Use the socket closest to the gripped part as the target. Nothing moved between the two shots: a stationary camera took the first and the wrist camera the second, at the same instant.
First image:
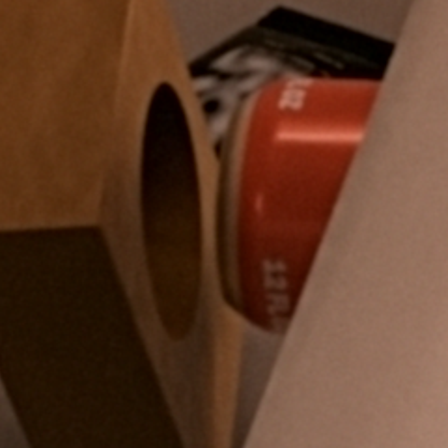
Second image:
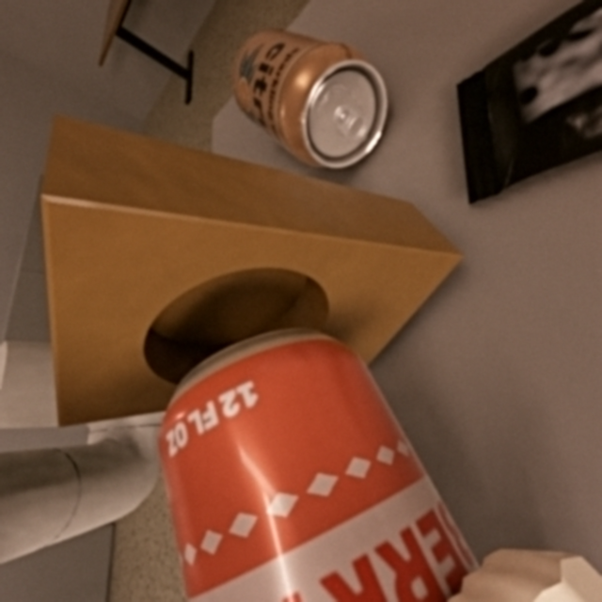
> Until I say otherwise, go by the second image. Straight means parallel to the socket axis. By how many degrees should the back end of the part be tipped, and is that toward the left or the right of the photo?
2°, toward the left.

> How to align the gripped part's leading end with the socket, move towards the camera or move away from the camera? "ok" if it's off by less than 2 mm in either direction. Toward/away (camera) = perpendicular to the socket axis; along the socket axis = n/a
ok

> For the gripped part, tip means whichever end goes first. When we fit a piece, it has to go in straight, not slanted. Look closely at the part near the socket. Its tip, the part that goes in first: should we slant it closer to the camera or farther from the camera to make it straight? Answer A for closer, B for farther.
B

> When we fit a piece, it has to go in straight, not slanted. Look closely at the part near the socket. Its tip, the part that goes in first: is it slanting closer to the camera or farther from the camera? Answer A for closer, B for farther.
A
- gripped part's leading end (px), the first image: [234, 203]
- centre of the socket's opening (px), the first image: [172, 211]
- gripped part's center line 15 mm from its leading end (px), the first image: [293, 206]
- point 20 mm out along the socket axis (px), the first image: [249, 207]
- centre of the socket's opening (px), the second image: [244, 337]
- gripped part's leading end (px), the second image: [256, 374]
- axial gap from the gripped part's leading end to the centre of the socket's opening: 16 mm
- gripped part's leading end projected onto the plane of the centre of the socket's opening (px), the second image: [243, 335]
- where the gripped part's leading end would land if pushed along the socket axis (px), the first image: [172, 207]
